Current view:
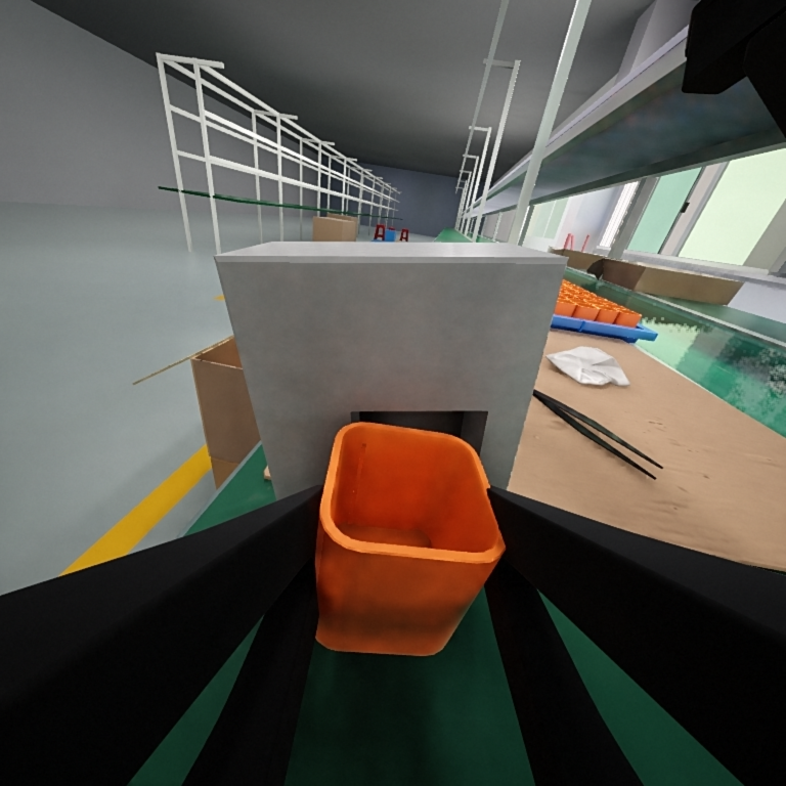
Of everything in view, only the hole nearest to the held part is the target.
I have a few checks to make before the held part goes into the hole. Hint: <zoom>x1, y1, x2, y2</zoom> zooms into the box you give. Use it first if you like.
<zoom>210, 380, 590, 760</zoom>
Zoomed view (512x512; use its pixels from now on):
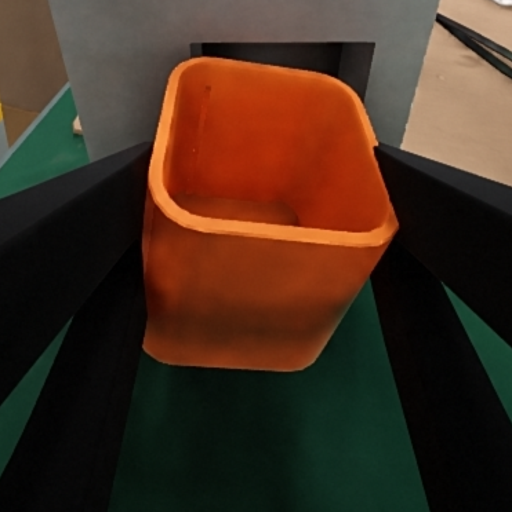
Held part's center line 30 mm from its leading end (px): (252, 300)
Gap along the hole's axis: 2.3 mm
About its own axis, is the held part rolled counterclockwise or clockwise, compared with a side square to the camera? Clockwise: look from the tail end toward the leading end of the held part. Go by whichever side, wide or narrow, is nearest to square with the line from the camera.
Clockwise
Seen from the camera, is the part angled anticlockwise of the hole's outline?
No
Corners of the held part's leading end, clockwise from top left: (192, 52), (337, 73), (290, 199), (170, 186)
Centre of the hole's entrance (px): (278, 118)
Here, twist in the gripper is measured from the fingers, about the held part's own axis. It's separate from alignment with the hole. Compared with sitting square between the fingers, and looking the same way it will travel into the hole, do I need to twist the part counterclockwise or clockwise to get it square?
counterclockwise
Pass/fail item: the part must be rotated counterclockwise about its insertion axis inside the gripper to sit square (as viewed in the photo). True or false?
True
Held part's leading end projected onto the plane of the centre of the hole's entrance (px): (246, 126)
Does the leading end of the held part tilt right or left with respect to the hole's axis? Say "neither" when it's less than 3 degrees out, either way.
neither
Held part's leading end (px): (247, 134)
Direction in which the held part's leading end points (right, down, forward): [-0.02, -0.49, 0.87]
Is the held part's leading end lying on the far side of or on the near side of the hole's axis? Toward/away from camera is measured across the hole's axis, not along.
Far side
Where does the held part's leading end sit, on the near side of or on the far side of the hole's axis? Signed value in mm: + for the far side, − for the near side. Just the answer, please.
1.4
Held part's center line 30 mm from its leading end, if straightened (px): (251, 300)
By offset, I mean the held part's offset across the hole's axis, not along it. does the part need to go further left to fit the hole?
no
